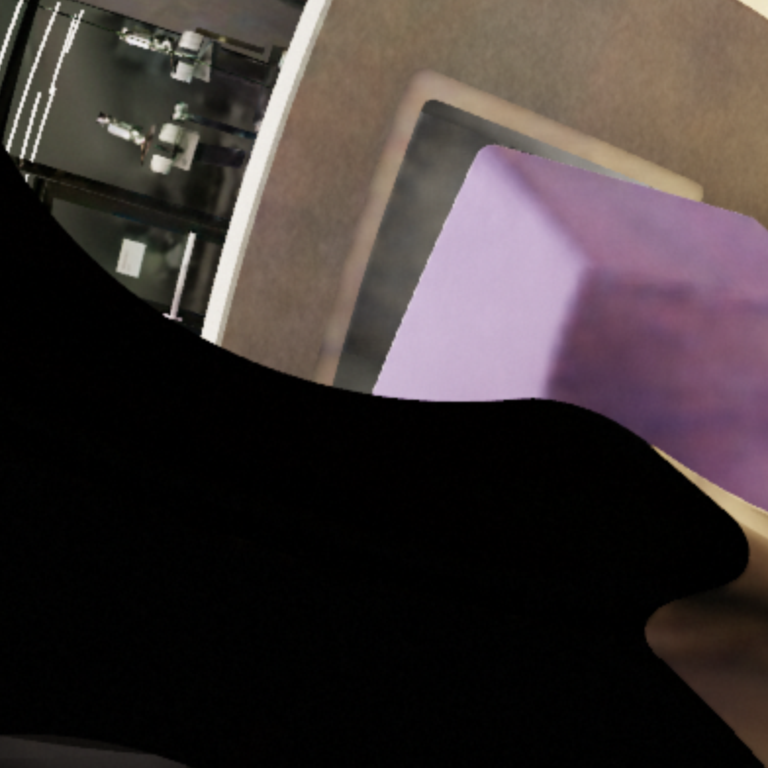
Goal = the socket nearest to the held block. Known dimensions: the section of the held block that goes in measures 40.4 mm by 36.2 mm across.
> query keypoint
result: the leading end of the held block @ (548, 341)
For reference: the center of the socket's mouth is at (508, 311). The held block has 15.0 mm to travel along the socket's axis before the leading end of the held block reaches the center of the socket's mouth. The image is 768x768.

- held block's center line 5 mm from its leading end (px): (570, 373)
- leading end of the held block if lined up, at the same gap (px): (558, 350)
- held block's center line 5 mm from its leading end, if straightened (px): (568, 357)
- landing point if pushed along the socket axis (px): (500, 303)
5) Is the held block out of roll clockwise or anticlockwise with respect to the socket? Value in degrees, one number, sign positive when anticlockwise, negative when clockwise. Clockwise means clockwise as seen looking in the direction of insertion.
+3.6
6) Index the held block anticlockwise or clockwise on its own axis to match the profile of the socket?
clockwise
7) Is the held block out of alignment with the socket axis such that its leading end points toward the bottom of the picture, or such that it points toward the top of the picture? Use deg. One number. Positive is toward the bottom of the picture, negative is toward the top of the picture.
-23.3
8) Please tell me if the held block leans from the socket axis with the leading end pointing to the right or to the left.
left
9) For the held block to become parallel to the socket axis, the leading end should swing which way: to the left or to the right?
right
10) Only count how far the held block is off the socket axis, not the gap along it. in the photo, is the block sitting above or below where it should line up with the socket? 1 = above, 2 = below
1
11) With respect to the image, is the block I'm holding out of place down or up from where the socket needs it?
up
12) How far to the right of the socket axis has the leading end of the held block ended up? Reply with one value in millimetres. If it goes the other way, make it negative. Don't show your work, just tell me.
-1.1
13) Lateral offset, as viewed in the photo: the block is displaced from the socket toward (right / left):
Left
